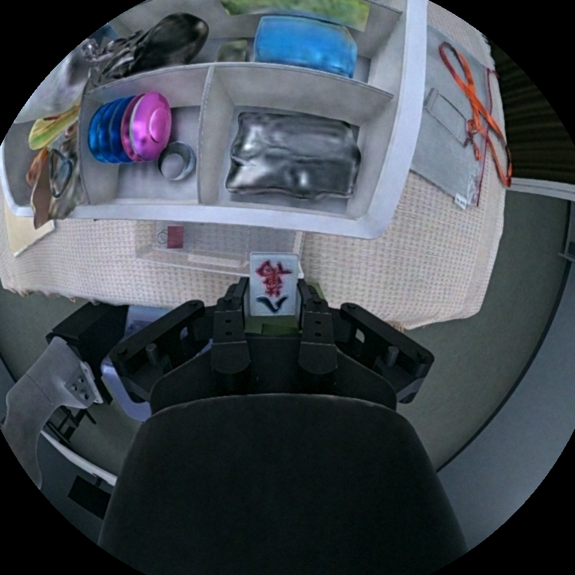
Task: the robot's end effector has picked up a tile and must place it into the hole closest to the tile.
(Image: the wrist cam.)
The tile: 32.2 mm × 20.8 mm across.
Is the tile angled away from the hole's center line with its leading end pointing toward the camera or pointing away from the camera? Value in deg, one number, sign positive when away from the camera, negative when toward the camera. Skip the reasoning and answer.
-11
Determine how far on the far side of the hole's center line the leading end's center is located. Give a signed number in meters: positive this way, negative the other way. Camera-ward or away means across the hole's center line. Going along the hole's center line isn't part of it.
-0.0113
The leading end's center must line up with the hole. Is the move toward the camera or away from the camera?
away
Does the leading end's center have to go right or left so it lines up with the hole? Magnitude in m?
right, 0.0097 m
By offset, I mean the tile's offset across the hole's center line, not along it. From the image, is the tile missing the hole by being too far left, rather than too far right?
Yes
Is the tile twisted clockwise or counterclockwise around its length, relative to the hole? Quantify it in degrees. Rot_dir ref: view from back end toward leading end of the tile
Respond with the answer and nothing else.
counterclockwise, 8°
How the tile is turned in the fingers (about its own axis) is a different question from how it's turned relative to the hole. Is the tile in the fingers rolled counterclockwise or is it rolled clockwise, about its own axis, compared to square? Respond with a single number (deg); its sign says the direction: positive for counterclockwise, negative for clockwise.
+6
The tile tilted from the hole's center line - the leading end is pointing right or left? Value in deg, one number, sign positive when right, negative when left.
+8
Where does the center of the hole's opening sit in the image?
(281, 332)
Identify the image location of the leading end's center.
(272, 311)
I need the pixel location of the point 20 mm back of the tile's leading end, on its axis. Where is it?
(272, 284)
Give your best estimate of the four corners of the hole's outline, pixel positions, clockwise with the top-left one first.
(262, 323), (299, 328), (301, 342), (260, 337)
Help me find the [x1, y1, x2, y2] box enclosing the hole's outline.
[260, 323, 301, 342]
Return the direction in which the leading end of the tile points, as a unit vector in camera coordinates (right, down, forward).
[-0.03, 0.98, 0.19]
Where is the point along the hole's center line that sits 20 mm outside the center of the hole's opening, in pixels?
(285, 311)
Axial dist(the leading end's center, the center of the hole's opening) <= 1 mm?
no
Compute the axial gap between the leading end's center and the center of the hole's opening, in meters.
0.0241 m
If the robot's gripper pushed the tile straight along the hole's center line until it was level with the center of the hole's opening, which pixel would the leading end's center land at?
(267, 338)
